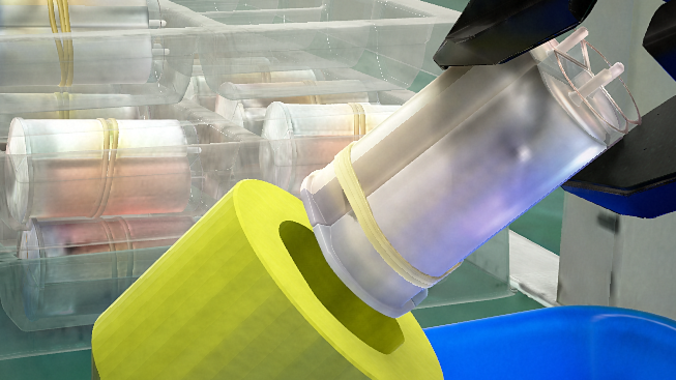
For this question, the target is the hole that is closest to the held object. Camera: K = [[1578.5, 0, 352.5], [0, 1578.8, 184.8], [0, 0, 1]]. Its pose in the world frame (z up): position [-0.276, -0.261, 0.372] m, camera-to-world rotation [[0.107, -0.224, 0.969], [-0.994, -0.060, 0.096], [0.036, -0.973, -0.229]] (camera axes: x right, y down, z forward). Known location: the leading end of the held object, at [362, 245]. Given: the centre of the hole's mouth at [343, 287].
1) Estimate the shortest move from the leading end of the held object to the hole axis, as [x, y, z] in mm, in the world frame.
[0.6, -2.9, -2.8]
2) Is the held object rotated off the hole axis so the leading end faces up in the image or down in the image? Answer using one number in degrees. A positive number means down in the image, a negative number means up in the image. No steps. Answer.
-4
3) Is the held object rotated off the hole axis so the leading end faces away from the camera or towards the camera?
Away
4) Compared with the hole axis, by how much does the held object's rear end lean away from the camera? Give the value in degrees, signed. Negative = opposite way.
-10
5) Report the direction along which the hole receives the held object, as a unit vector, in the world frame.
[0.00, 0.69, -0.73]
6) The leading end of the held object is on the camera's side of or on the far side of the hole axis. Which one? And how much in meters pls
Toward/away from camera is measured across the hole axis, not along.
0.0011 m to the camera's side
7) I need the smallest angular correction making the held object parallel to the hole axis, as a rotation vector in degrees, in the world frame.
[-3, 8, 7]
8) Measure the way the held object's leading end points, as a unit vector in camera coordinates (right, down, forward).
[-0.71, 0.57, 0.40]
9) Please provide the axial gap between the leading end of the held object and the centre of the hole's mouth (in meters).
0.0100
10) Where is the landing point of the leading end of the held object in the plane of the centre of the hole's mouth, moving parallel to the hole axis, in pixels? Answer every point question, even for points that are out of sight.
[330, 275]
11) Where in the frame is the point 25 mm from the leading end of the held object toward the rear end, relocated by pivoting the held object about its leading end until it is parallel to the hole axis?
[445, 168]
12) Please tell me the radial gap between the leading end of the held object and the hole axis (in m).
0.0041
